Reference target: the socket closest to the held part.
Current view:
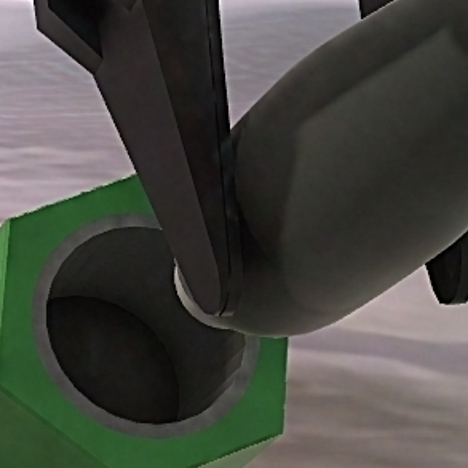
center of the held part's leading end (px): [220, 282]
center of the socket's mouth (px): [146, 324]
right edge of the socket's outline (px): [245, 332]
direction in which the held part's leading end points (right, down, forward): [-0.25, 0.24, 0.94]
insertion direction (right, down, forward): [-0.25, 0.30, 0.92]
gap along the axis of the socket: 15 mm
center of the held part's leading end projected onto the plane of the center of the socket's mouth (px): [176, 327]
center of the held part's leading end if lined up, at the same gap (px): [189, 279]
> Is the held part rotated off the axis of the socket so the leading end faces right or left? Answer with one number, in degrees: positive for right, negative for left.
0
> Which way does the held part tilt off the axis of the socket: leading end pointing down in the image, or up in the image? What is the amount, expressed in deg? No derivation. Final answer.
up, 3 degrees
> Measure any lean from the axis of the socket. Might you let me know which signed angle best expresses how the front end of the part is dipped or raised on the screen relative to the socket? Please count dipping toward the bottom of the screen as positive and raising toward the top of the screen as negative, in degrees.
-3°
